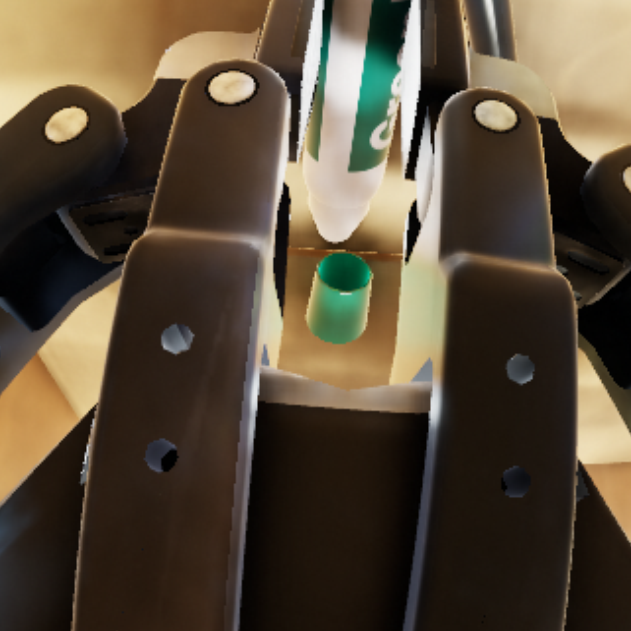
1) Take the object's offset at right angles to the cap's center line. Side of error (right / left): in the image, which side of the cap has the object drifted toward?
Left

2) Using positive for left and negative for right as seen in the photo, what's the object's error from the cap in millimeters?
+4.1 mm

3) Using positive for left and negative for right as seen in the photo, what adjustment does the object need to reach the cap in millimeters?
-4.1 mm

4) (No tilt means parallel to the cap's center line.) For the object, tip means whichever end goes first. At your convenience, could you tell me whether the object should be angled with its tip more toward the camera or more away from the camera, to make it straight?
Toward

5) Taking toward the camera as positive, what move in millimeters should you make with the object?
-8.3 mm

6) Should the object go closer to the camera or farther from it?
Farther

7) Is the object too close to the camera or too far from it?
Too close
